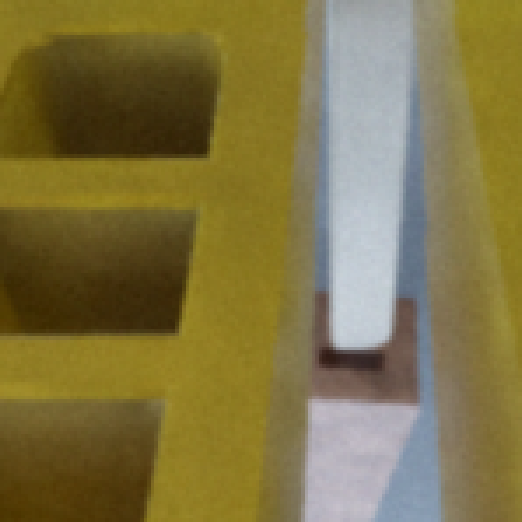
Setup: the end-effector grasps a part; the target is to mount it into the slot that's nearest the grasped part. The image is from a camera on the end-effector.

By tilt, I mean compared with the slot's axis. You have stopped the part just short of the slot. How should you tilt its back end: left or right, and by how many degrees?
Right, 6°

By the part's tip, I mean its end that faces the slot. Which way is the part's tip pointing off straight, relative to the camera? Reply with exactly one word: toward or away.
away

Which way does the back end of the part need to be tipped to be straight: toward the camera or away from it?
The back end needs to be tipped away from the camera.

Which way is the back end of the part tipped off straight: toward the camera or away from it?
The back end is tipped toward the camera.

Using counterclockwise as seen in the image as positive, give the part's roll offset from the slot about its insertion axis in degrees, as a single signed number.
9
